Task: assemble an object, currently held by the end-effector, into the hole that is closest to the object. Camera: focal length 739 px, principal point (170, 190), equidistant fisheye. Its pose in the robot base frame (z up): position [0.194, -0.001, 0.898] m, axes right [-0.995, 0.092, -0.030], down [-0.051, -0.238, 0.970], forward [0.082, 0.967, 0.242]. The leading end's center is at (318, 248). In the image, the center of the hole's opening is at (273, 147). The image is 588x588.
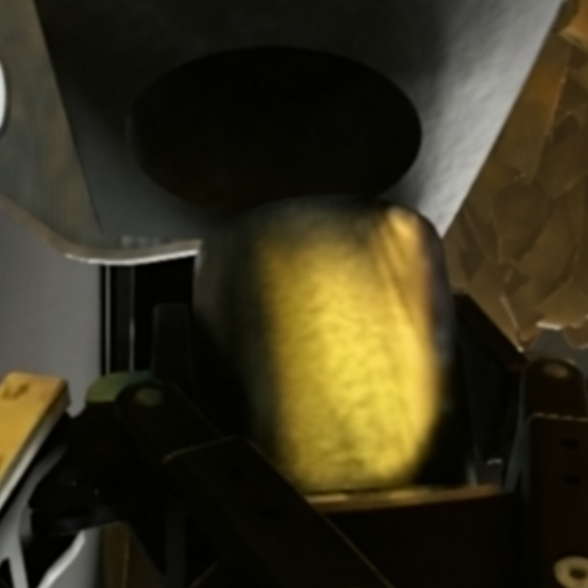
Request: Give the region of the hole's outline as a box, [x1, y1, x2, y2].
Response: [125, 47, 422, 218]
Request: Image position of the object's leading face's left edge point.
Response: (196, 255)
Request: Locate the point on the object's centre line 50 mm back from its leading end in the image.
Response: (330, 468)
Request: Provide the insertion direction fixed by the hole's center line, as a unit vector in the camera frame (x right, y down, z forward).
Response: [0.09, -0.86, 0.50]
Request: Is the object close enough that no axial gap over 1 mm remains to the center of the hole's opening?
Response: no
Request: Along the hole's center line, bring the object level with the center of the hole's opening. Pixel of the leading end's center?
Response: (317, 218)
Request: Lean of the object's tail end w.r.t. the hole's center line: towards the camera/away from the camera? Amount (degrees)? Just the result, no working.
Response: away, 2°
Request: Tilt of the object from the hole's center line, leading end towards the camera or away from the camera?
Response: towards
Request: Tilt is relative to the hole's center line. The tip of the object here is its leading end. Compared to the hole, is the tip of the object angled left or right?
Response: Left.
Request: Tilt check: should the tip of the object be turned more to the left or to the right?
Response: right
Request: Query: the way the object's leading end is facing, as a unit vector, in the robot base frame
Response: [0.07, 0.67, -0.74]
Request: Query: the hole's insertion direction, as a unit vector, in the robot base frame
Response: [0.00, 0.70, -0.72]
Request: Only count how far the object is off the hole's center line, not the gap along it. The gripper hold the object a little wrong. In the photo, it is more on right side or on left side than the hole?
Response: Right side
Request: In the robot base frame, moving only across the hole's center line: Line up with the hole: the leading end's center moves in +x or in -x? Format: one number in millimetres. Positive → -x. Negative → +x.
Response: -12.5
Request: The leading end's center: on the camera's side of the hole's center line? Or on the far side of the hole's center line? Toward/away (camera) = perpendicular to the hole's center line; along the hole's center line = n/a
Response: far side
